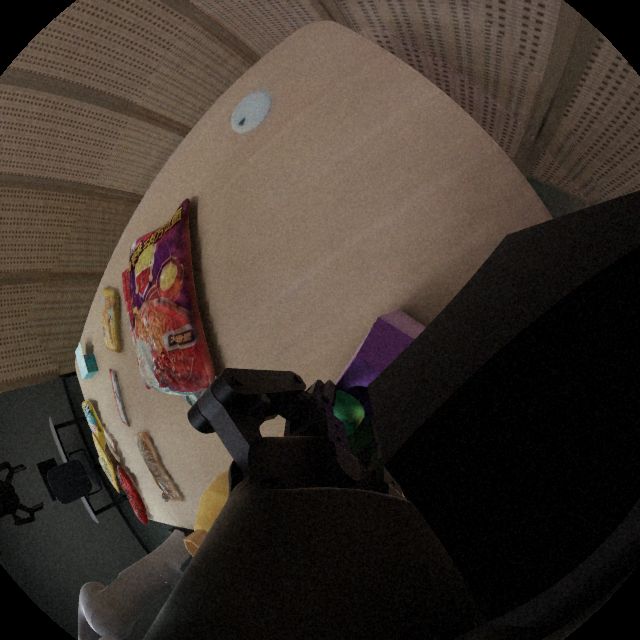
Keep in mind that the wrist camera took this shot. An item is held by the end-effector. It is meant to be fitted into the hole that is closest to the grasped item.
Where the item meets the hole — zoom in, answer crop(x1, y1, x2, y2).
crop(280, 330, 410, 460)
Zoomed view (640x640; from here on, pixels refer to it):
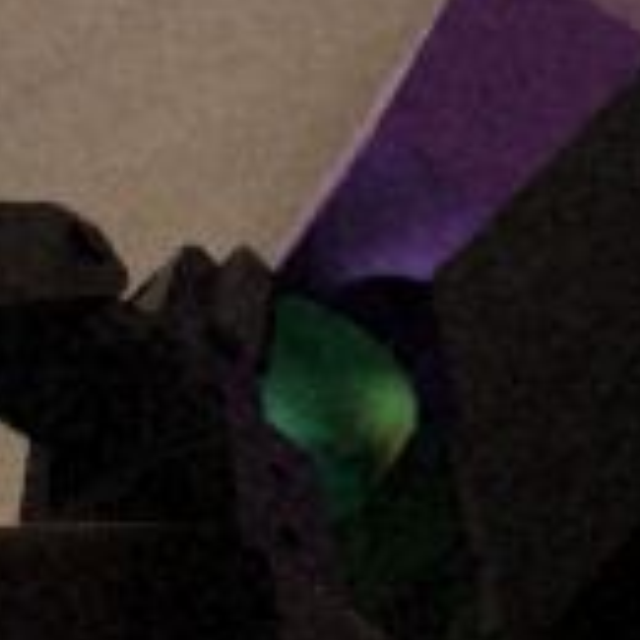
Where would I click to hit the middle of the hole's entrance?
(434, 358)
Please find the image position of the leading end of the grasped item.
(320, 368)
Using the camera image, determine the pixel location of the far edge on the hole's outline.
(403, 410)
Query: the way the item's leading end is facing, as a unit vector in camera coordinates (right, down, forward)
[0.52, -0.55, 0.65]
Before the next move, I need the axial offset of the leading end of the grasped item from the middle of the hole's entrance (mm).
5 mm
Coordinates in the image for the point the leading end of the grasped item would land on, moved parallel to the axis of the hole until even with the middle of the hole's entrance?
(334, 343)
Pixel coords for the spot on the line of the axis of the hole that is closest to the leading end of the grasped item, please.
(421, 384)
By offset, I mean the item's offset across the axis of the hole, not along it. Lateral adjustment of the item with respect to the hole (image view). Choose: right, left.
Right
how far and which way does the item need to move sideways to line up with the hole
14 mm right
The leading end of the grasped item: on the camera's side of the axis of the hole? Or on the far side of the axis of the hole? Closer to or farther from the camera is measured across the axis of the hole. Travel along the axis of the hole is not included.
far side
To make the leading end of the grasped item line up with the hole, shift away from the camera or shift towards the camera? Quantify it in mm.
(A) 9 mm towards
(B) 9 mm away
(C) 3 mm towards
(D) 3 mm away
A
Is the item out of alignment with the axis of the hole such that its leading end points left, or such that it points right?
right
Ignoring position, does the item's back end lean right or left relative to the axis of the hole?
left
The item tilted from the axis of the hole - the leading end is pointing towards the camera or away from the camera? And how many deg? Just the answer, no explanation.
0 degrees
